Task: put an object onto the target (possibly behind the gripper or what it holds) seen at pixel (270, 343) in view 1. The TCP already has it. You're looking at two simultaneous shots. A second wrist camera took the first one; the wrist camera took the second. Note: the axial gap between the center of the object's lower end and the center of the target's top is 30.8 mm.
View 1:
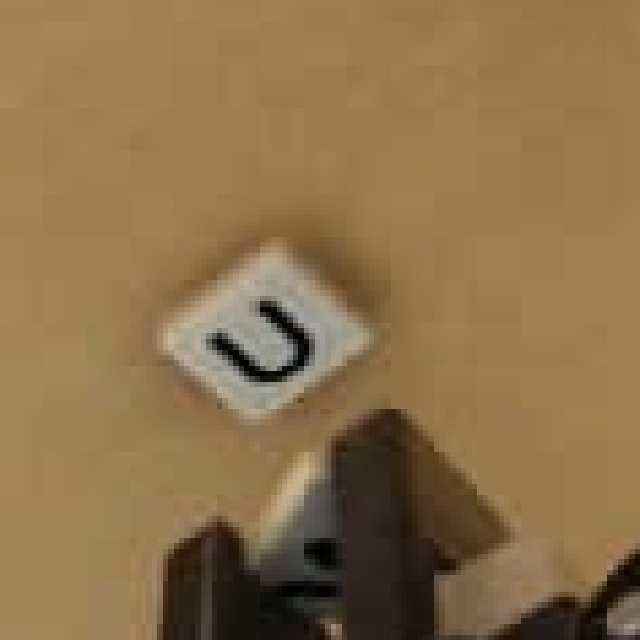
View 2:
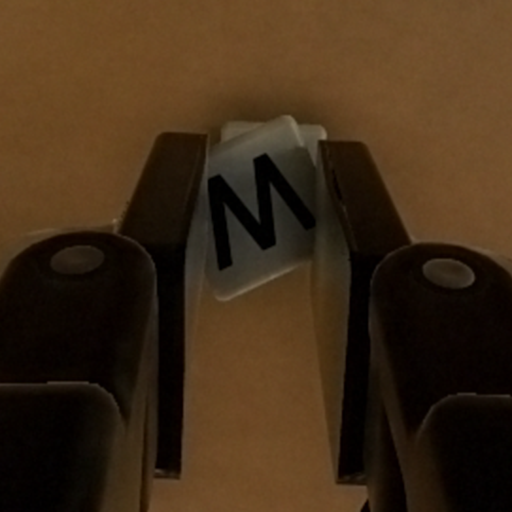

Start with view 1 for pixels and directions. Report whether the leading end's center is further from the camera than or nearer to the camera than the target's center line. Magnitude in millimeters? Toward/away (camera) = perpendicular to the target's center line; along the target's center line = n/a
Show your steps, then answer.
Leading end at (342, 527), target at (270, 343)
Gap along the axis ≈ 30.8 mm
Pushed straight on, it lands at (284, 329)
Its miss has a component of 9.5 px nearer to the camera
Scale that way ≈ 6.51 px/mm
Offset = 9.5 / 6.51 = 1.5 mm
=> nearer, 1.5 mm

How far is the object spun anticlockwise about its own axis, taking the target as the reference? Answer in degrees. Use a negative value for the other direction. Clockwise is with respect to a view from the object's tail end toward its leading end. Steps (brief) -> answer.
Across its leading end, its midline runs from (261, 508) to (421, 546)
Matched to the target, that would run from (288, 482) to (394, 571)
So it's rolled about 26° anticlockwise
=> 26

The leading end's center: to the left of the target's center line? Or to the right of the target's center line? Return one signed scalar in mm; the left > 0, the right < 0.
-2.0

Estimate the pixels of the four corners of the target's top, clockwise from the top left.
(155, 344), (287, 251), (381, 342), (254, 430)

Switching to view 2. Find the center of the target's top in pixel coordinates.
(271, 178)

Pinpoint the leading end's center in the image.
(255, 203)

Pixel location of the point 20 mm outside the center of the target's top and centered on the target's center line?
(272, 191)

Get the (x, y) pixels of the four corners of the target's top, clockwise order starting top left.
(221, 120), (327, 125), (323, 237), (214, 232)

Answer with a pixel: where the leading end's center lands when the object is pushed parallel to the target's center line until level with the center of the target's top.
(257, 180)

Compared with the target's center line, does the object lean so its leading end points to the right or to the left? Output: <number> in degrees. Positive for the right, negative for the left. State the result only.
-1

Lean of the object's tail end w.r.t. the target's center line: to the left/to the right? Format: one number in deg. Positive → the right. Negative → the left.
1

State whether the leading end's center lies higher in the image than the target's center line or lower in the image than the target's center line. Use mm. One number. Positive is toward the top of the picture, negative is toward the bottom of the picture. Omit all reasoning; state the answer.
-0.4

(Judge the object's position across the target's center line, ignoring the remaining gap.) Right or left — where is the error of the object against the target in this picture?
Left

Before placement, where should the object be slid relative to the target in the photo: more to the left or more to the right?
It should be slid more to the right.
